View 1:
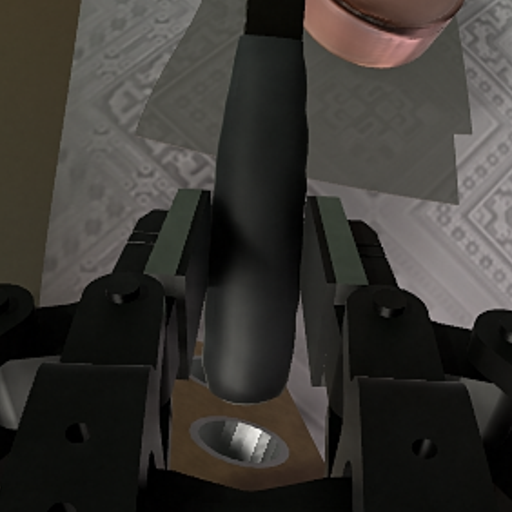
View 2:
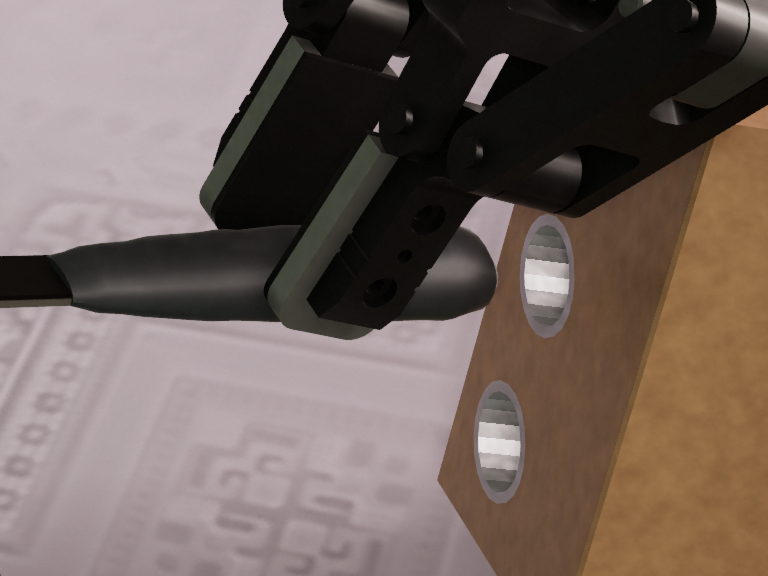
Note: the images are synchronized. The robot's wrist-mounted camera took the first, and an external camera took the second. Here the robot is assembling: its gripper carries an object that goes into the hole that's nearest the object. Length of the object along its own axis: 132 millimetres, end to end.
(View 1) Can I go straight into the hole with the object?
Not yet. Tilt the object's rear end 12.6° right and 2.5° away from the camera, pivoting on its leading end. Shift the object 2.9 mm right and 2.6 mm away from the camera. Then push it straight in.
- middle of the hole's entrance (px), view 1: [240, 440]
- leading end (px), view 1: [243, 398]
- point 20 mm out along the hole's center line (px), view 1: [263, 380]
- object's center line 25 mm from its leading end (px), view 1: [252, 307]
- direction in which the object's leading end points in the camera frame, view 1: [-0.10, 0.97, 0.21]
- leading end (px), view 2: [482, 268]
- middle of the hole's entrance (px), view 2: [546, 275]
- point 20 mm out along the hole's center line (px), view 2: [447, 263]
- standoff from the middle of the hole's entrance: 14.5 mm
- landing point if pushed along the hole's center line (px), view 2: [554, 277]
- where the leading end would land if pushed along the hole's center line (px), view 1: [227, 442]
